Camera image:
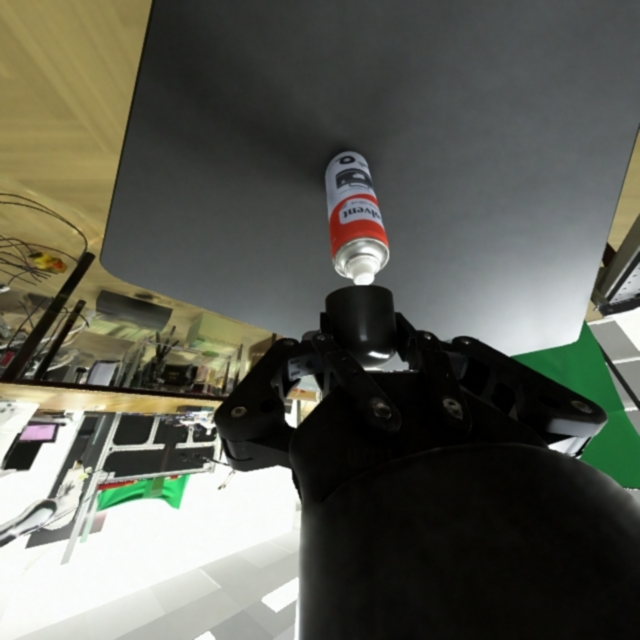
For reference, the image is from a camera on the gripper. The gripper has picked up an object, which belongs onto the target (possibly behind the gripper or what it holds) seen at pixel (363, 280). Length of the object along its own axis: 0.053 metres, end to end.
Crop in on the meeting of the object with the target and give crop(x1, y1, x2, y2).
crop(280, 250, 440, 410)
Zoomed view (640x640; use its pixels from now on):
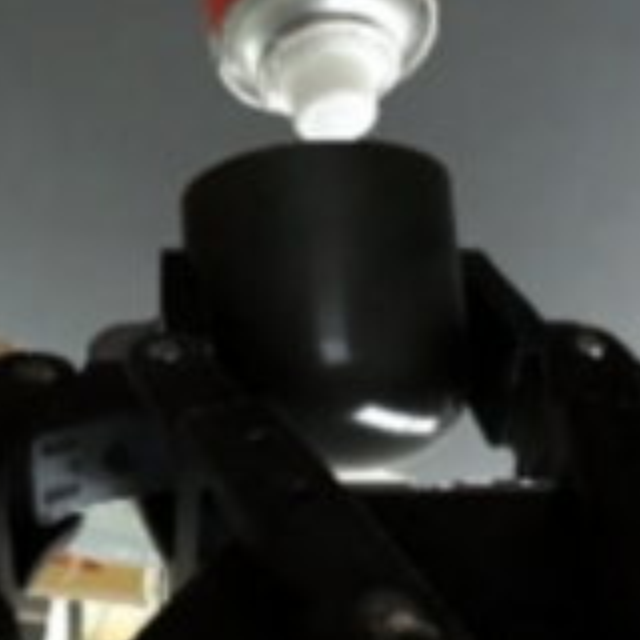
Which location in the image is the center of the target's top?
(335, 121)
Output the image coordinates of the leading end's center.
(312, 197)
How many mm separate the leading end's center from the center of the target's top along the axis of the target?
23 mm
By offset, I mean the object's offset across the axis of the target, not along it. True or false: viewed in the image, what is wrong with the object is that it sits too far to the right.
False
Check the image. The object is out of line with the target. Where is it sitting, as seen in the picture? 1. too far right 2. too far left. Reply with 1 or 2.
2
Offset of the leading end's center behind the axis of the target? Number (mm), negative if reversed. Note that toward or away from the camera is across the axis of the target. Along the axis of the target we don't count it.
-7
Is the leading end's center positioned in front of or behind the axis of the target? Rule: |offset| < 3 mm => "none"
In front
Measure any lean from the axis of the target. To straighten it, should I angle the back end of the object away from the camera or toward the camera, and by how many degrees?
Toward the camera, 10 degrees
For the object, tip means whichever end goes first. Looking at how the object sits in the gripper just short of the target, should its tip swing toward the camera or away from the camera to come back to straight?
Its tip should swing 10° away from the camera.
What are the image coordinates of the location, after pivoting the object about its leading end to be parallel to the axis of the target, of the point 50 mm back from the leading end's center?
(347, 443)
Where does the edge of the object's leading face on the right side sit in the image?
(450, 183)
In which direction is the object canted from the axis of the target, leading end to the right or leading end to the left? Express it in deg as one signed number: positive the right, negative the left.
4
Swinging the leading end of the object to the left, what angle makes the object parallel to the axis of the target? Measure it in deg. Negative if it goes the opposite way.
4
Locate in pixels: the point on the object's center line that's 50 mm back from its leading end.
(330, 454)
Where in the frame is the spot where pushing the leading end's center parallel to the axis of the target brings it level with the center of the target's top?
(299, 106)
